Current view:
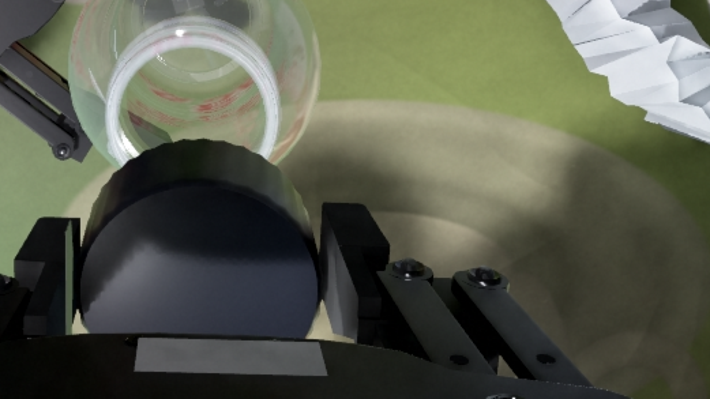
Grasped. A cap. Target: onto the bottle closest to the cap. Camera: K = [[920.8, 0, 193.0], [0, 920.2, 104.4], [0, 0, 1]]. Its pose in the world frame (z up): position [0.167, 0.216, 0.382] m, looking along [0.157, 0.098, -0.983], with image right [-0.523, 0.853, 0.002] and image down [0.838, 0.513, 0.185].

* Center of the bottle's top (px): [192, 121]
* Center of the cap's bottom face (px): [198, 243]
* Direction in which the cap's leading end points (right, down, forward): [0.01, -0.32, 0.95]
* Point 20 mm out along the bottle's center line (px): [192, 145]

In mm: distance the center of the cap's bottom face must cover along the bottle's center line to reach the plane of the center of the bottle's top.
Hard to tell when looking along the axis: probably 0 to 19 mm. A side view would help.
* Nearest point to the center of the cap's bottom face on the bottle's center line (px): [192, 140]
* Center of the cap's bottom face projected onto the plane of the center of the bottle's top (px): [198, 216]
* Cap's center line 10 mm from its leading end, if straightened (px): [199, 263]

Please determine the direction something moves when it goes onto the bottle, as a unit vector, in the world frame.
[0.00, 0.00, -1.00]

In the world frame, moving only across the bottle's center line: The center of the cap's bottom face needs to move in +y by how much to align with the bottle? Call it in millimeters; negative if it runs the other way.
-11

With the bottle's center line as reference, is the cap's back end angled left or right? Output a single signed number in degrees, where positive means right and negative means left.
0

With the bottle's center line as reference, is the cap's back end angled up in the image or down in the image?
Down

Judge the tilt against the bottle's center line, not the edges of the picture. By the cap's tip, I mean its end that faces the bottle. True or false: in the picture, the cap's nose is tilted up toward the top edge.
True

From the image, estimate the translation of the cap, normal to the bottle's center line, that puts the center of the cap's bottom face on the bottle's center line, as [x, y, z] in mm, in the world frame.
[-15.6, -10.8, 0.0]

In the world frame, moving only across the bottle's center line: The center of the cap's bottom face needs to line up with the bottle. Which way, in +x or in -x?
-x

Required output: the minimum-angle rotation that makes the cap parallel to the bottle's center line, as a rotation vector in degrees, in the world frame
[4, -7, 0]

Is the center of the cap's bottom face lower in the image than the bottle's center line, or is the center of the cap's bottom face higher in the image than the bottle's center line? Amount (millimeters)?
Lower, 19 mm

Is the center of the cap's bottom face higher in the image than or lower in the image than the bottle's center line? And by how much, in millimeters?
Lower, 19 mm
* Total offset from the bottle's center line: 19 mm
